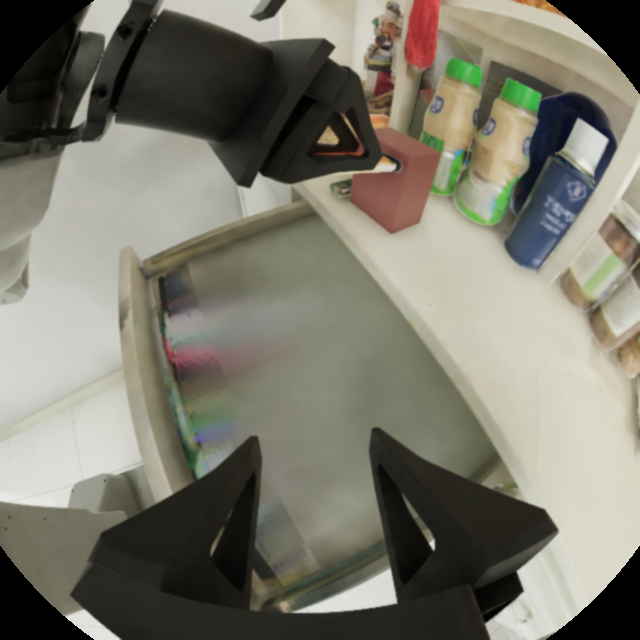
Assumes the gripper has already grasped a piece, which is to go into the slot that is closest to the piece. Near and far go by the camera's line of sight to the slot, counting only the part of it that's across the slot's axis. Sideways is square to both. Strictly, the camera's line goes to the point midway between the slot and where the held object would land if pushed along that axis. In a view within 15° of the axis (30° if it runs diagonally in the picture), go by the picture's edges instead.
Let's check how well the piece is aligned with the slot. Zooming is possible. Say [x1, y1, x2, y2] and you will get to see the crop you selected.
[340, 120, 440, 220]
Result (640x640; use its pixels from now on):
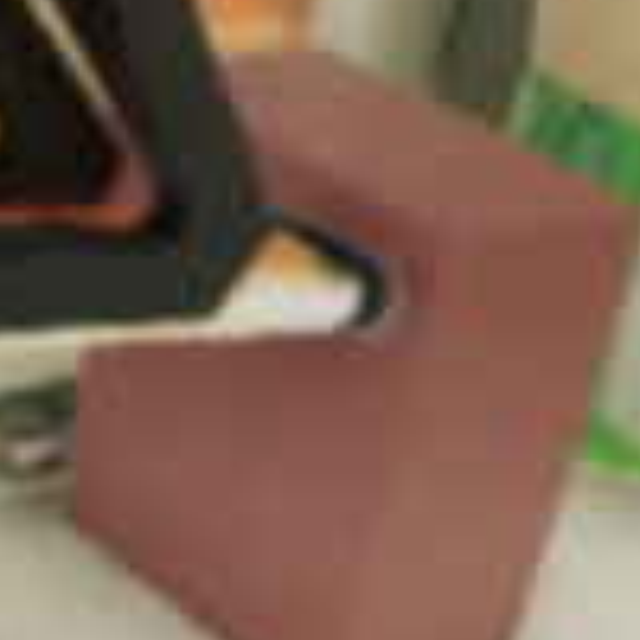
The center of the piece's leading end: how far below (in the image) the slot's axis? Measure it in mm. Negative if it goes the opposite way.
-0.4
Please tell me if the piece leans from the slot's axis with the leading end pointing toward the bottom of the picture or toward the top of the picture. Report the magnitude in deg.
down, 8 deg
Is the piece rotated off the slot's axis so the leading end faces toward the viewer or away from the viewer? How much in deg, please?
away, 4 deg
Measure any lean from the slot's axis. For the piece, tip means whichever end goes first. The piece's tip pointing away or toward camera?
away
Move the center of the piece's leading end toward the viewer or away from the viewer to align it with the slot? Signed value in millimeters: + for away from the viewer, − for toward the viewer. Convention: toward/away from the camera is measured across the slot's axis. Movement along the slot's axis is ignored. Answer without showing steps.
3.3
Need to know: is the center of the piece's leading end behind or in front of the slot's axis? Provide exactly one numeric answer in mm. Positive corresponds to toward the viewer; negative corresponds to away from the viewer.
3.3
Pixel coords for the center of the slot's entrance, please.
(321, 270)
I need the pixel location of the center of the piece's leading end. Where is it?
(296, 271)
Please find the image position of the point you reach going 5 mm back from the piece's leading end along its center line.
(268, 271)
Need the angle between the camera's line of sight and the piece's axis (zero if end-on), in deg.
43 deg
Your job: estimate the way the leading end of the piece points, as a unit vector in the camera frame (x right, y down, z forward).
[0.83, -0.36, 0.43]
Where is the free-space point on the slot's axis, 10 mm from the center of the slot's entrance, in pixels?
(265, 281)
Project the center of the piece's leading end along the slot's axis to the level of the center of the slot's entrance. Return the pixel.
(338, 263)
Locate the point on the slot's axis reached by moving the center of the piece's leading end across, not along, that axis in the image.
(279, 278)
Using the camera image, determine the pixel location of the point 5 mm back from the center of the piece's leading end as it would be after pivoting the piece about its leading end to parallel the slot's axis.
(267, 277)
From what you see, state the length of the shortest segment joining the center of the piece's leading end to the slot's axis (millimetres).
3.3 mm
